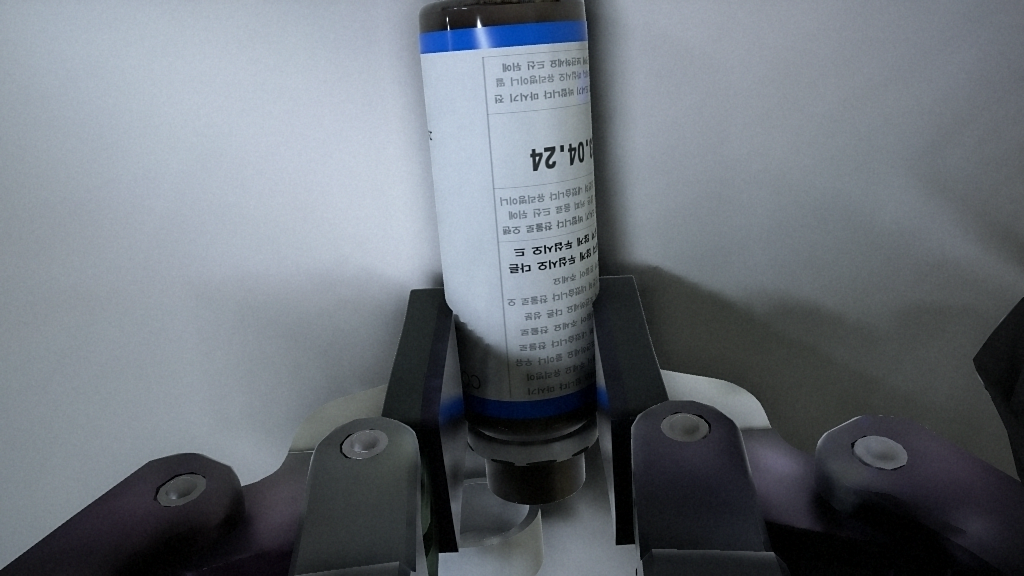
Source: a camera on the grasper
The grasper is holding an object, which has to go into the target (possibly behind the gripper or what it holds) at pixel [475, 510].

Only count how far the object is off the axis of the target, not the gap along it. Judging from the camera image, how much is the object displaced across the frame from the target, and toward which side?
11 mm toward the right

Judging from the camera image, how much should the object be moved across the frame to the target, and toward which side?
11 mm toward the left

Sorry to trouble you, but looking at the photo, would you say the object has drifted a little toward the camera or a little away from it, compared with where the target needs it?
away

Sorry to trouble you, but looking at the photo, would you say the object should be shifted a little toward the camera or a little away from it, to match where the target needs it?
toward

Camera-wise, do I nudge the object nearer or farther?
nearer
